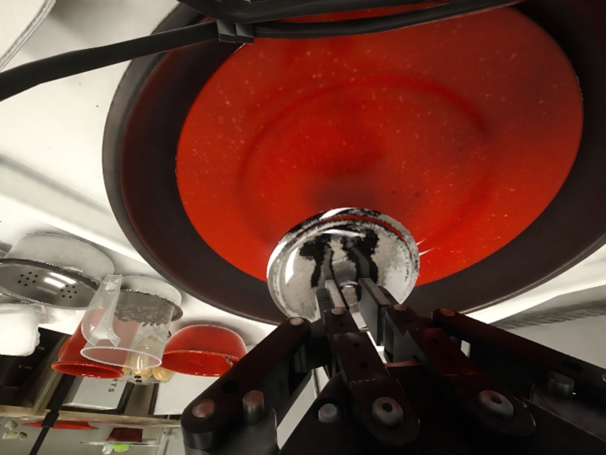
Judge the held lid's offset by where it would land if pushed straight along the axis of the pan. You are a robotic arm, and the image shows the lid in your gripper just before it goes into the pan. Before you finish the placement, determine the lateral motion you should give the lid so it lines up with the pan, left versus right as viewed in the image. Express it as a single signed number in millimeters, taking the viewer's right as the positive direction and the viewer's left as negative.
+12.5 mm
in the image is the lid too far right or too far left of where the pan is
too far left
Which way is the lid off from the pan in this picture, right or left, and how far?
Left, 12.5 mm
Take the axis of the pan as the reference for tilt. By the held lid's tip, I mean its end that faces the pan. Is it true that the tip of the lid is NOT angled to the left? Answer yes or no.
no
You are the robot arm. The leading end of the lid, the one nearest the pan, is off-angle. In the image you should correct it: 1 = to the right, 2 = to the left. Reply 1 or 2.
1
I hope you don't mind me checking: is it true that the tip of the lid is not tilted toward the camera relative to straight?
Yes
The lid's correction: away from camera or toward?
Away from the camera.
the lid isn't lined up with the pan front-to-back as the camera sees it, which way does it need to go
back, away from the camera
